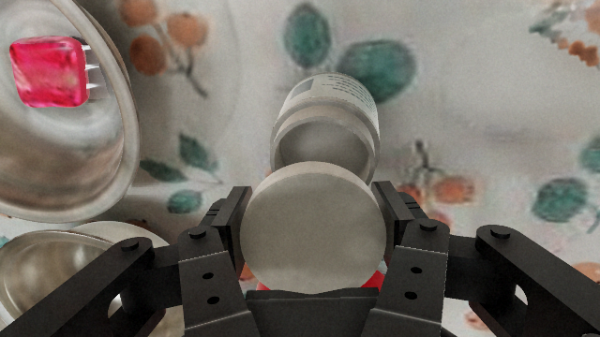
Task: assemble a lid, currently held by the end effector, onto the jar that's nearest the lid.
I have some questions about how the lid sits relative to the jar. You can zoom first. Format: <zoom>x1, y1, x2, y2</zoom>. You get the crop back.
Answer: <zoom>130, 47, 420, 337</zoom>
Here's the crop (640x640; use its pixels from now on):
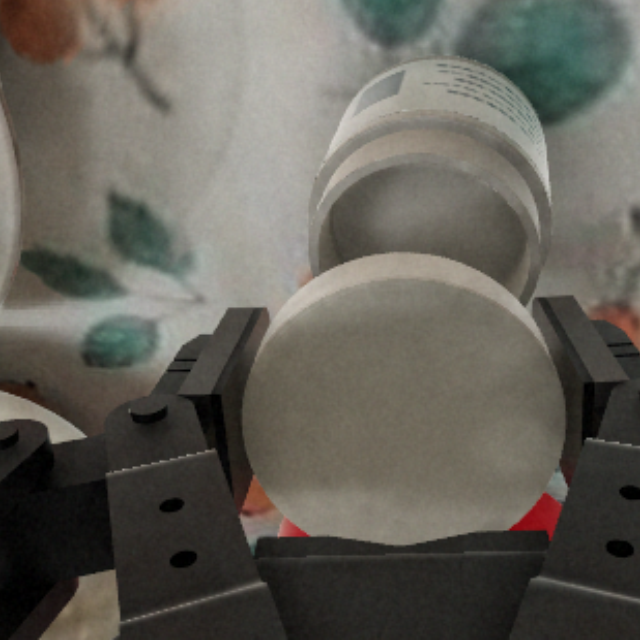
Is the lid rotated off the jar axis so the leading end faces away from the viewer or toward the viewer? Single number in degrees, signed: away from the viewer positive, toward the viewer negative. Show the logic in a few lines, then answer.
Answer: Leading end at [402, 393]
10 mm back along its center line: [402, 423]
If it were straight, that would be at [396, 434]
The difference has a component of 10.6 px toward the viewer
At about 4.66 px/mm, that's 10.6 / 4.66 = 2.3 mm
Its tail end leans asin(2.3 / 10) = 13° that way, so its leading end points away from the viewer
Final answer: 13
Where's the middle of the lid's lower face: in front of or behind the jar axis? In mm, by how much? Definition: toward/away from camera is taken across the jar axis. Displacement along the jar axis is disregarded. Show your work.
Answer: Leading end at [402, 393], jar at [422, 260]
Gap along the axis ≈ 22.0 mm
Pushed straight on, it lands at [414, 320]
Its miss has a component of 59.9 px away from the viewer
Scale that way ≈ 4.43 px/mm
Offset = 59.9 / 4.43 = 13.5 mm
Final answer: 13.5 mm behind
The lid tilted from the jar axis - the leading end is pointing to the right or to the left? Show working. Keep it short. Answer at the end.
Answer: Leading end at [402, 393]
10 mm back along its center line: [402, 423]
If it were straight, that would be at [396, 434]
The difference has a component of 4.8 px to the right
At about 6.28 px/mm, that's 4.8 / 6.28 = 0.8 mm
Its tail end leans asin(0.8 / 10) = 5° that way, so its leading end points to the left
Final answer: left
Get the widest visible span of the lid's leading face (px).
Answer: 299
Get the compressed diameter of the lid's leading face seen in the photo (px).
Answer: 267
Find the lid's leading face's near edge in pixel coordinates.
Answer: [423, 253]
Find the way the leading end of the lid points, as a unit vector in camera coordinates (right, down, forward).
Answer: [0.03, -0.33, 0.94]
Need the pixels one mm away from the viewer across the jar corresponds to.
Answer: 4.6
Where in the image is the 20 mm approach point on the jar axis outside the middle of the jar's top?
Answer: [411, 323]
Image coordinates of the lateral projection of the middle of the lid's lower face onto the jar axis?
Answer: [410, 330]
